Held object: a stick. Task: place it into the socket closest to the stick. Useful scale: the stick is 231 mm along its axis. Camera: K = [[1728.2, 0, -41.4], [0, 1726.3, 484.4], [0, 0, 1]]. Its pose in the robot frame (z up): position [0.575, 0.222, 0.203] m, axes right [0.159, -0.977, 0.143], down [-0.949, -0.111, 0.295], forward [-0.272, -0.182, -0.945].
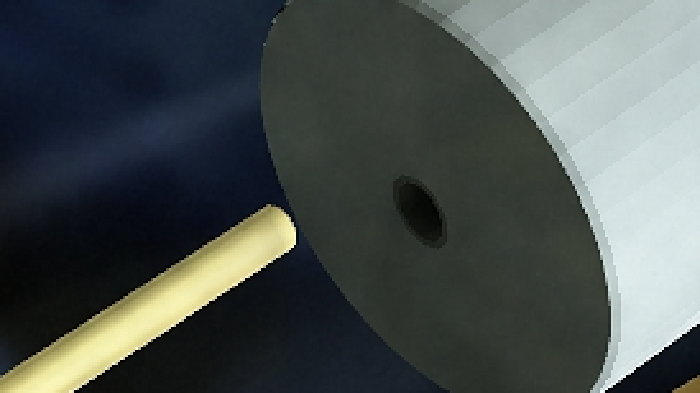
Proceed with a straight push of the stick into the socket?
No. Swing the stick's rear end 5° farther from the camera, pivoting on its leading end. Shift the stick 5.2 mm down in the image and 3.7 mm farther from the camera. Then push it straight in.
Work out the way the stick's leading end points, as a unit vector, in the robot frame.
[0.56, -0.77, -0.32]
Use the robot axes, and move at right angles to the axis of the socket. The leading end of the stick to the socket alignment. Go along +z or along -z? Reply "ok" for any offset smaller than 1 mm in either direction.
-z
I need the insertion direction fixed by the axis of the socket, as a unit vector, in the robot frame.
[0.59, -0.77, -0.25]
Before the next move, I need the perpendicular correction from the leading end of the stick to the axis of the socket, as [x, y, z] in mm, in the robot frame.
[-5.1, -3.4, -1.7]
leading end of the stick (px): x=279, y=226
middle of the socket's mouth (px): x=420, y=212
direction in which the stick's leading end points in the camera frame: [0.79, -0.54, 0.29]
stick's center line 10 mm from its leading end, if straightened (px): x=177, y=294
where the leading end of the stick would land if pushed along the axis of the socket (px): x=404, y=144
